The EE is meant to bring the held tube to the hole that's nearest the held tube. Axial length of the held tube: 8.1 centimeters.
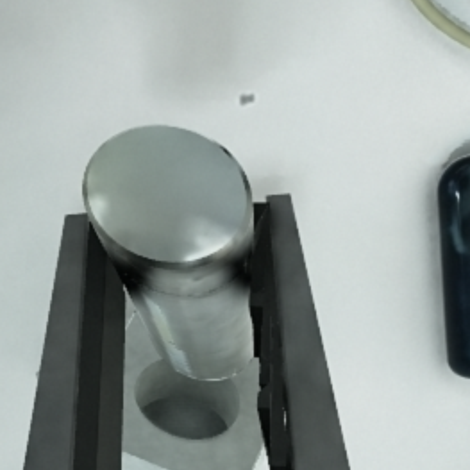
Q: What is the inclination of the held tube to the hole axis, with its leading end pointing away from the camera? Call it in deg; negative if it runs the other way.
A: 22
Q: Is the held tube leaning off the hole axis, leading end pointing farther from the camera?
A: yes
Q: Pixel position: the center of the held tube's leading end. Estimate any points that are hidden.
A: (203, 335)
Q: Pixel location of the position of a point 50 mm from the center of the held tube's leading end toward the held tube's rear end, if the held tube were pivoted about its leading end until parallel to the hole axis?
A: (230, 166)
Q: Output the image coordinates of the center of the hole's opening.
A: (187, 396)
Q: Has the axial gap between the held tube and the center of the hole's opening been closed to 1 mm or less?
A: no
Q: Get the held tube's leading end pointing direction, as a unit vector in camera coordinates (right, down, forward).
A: [0.10, 0.30, 0.95]
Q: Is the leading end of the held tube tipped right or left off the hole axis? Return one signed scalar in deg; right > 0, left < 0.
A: 5
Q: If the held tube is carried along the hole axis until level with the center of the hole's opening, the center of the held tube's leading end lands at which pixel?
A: (193, 395)
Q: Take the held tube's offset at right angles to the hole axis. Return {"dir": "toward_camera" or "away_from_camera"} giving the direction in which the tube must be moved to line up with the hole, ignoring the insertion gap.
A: {"dir": "toward_camera"}
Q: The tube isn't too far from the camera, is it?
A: Yes, it is.
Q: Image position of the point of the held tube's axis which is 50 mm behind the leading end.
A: (190, 256)
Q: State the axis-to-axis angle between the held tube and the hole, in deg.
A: 22°
